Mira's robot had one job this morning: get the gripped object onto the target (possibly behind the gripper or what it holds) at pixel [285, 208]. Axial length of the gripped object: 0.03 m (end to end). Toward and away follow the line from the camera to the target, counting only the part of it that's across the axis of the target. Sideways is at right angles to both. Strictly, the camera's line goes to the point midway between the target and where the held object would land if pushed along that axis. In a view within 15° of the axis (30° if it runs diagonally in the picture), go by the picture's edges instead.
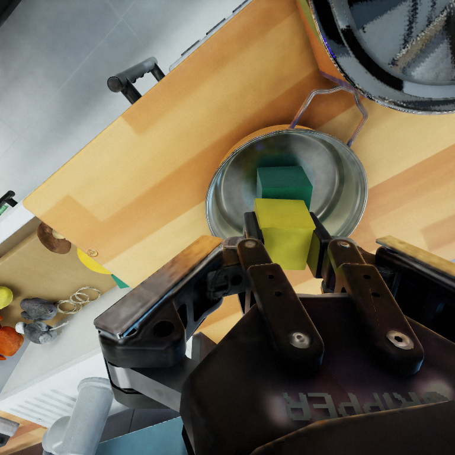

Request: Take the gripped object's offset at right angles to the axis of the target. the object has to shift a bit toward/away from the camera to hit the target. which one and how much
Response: toward, 2.6 mm

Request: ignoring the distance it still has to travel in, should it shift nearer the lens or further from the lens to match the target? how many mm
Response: nearer the lens, 2.6 mm

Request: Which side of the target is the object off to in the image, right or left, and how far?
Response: Left, 7.8 mm

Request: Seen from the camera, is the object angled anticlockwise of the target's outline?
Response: No

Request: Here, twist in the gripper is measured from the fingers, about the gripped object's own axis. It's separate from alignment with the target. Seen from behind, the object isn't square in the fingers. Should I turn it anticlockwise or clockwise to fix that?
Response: anticlockwise
